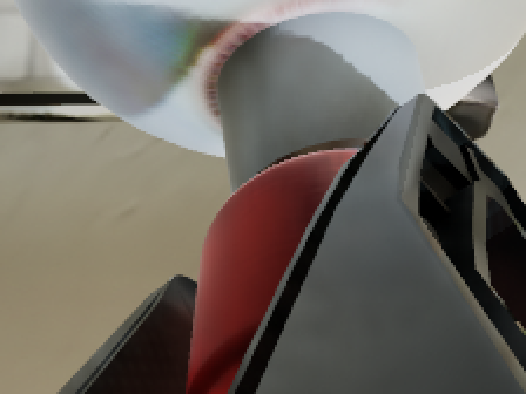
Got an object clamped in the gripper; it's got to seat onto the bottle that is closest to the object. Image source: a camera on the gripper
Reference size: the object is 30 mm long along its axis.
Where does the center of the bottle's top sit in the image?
[341, 202]

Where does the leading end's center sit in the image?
[348, 261]

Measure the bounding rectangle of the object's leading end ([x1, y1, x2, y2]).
[202, 141, 496, 365]

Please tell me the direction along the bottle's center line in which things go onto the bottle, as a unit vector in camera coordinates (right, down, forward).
[-0.13, -0.87, 0.48]

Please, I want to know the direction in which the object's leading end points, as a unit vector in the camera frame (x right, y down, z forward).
[0.03, -0.67, 0.74]

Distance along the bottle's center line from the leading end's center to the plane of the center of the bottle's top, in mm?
11 mm

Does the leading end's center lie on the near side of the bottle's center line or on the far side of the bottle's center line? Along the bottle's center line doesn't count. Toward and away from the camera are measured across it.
near side

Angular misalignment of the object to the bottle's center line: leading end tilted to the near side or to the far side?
far side

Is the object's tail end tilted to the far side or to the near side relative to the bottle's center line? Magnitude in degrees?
near side, 20 degrees

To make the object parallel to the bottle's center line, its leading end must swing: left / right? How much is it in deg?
left, 6 degrees

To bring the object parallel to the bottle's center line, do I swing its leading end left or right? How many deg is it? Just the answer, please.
left, 6 degrees
